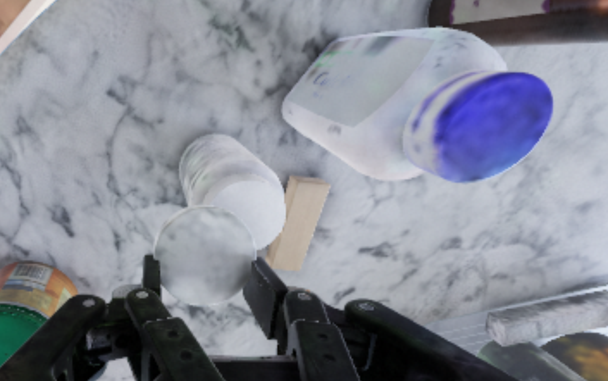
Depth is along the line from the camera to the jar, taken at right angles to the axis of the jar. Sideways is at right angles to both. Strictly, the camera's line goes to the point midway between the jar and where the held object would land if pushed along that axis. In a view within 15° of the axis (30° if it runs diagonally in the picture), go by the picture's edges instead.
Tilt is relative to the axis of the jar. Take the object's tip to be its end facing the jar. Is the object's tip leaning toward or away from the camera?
It's leaning away from the camera.

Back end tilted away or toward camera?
toward

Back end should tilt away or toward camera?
away

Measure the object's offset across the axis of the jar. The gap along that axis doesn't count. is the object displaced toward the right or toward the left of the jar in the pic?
toward the left

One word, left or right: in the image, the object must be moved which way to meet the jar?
right

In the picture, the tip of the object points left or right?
left

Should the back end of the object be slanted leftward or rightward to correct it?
It should be slanted leftward.

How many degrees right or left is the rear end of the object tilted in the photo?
9° right.
